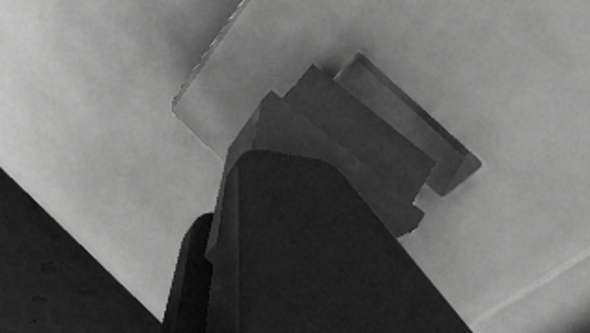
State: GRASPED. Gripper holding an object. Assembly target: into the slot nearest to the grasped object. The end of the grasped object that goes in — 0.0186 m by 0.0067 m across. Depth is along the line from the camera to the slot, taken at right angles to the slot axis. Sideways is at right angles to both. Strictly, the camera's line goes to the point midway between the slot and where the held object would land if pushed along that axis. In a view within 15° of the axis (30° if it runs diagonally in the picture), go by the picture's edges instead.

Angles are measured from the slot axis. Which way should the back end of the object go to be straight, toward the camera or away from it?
Toward the camera, by 6.3°.
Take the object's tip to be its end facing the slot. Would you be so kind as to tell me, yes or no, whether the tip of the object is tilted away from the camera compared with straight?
No
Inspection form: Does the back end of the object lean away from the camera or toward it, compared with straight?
The back end leans 6.3° away from the camera.
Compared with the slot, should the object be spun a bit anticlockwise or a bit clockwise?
clockwise
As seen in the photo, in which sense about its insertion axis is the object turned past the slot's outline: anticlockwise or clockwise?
anticlockwise
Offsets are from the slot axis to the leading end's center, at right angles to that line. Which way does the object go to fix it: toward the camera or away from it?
Toward the camera, 3 mm.
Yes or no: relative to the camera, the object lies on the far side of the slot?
Yes
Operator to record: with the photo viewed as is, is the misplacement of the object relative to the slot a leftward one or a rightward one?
Leftward
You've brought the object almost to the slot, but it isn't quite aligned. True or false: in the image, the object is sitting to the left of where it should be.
True
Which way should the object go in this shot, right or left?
It should go right.
